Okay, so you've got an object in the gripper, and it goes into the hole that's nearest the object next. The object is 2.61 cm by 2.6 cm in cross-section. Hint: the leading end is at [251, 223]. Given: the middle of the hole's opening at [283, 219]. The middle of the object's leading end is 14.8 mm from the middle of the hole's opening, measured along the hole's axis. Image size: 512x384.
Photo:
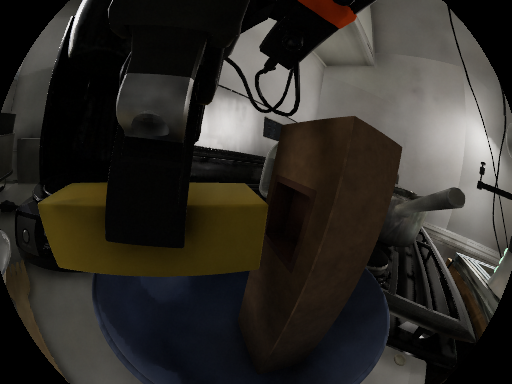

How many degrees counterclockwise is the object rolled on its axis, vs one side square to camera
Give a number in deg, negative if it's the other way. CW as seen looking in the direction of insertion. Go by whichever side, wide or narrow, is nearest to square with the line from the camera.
-28
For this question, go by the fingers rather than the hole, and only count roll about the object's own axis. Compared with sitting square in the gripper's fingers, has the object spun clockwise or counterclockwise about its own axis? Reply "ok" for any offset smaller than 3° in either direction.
clockwise
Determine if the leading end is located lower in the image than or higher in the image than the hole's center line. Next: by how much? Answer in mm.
lower, 2.6 mm
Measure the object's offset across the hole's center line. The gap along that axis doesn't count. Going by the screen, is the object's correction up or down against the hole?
The correction is up on the screen.
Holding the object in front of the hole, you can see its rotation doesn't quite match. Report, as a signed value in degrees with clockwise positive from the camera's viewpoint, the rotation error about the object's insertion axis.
+3 degrees
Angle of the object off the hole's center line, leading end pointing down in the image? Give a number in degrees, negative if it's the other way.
-7
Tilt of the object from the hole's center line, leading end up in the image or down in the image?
up
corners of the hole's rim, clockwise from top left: [277, 181], [310, 197], [290, 264], [265, 233]
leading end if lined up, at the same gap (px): [251, 216]
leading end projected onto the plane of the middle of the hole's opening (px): [284, 225]
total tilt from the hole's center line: 7°
